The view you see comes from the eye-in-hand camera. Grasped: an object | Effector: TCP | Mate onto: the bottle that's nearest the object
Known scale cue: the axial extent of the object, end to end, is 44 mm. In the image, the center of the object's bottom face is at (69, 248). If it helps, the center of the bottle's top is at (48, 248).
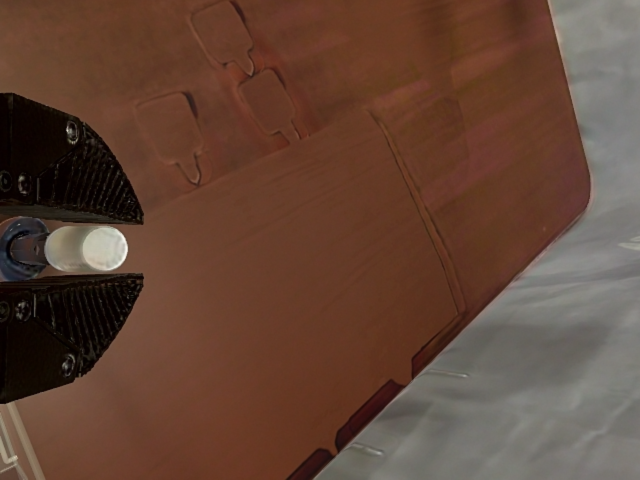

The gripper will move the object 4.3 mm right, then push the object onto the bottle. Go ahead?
Not yet. That move goes the wrong way. Shift the object 4.3 mm left. Then guide it straight on.

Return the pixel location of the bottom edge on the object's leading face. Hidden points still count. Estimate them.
(68, 271)

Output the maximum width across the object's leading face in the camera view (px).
49 px

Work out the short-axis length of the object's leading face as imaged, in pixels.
45 px

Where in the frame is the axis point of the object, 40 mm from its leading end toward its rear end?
(101, 248)

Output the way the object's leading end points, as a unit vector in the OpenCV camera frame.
[-0.63, 0.01, 0.78]

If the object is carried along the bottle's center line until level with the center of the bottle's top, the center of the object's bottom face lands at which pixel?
(60, 249)

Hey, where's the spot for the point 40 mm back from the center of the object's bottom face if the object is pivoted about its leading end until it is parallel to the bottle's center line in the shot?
(102, 247)
